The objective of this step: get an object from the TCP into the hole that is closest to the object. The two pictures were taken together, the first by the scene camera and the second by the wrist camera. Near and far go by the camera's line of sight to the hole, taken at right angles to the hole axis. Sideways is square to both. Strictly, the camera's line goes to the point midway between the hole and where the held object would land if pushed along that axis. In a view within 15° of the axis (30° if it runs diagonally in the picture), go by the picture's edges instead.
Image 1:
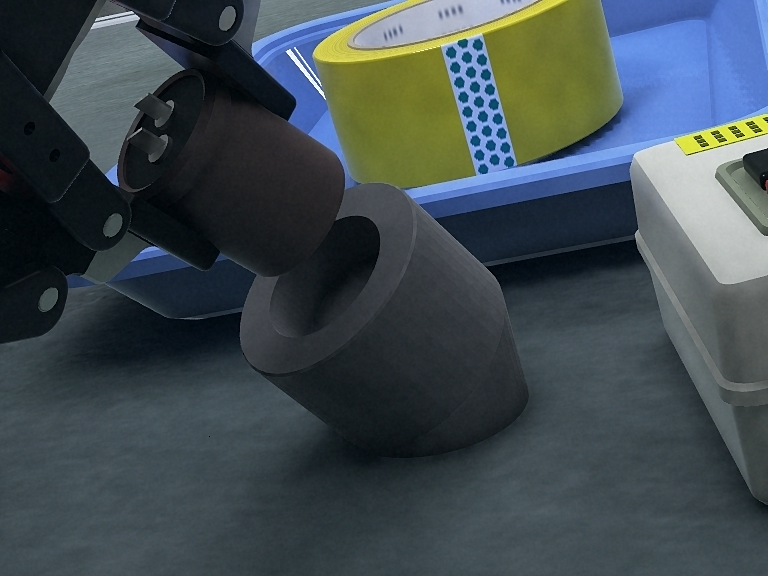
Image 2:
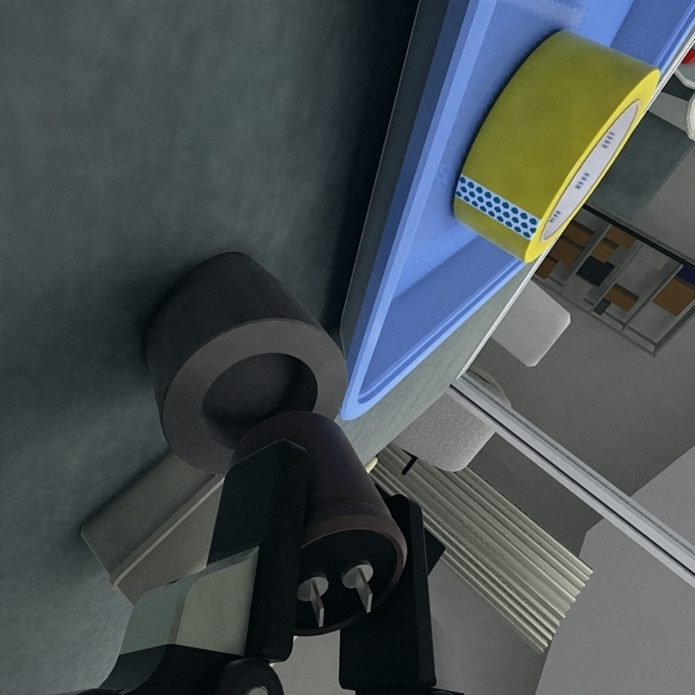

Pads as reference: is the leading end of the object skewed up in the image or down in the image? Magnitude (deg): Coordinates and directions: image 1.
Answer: down, 0.2°
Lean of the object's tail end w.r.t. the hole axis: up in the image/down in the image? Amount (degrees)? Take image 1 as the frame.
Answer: down, 8.2°
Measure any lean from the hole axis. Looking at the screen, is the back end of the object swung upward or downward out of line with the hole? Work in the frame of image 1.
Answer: downward
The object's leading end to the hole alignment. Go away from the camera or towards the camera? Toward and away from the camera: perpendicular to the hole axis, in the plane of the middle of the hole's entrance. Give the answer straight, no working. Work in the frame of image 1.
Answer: away
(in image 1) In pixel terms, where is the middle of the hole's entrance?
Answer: (323, 275)
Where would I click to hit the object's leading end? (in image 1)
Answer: (297, 214)
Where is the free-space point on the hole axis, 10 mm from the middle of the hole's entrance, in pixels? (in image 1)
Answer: (295, 251)
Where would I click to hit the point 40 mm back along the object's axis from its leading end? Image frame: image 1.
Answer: (156, 128)
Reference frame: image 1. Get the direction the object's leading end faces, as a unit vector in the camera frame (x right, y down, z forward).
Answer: [0.71, 0.43, 0.56]
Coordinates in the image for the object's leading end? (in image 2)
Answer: (290, 461)
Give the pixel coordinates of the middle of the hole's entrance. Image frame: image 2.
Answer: (262, 404)
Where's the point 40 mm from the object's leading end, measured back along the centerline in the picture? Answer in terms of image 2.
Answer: (337, 587)
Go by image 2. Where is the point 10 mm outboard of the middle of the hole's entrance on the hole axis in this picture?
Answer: (273, 425)
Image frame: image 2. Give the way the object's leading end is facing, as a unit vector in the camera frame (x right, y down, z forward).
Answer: [-0.34, -0.43, 0.84]
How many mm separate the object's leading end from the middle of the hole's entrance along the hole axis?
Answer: 17.6 mm
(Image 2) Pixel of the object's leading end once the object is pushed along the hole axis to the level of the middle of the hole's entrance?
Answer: (270, 421)
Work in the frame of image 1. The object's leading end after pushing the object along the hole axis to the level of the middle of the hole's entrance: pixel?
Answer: (347, 257)
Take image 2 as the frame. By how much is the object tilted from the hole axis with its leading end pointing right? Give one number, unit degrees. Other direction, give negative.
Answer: 3.9
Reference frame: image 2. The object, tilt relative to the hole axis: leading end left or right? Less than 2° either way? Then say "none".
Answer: right
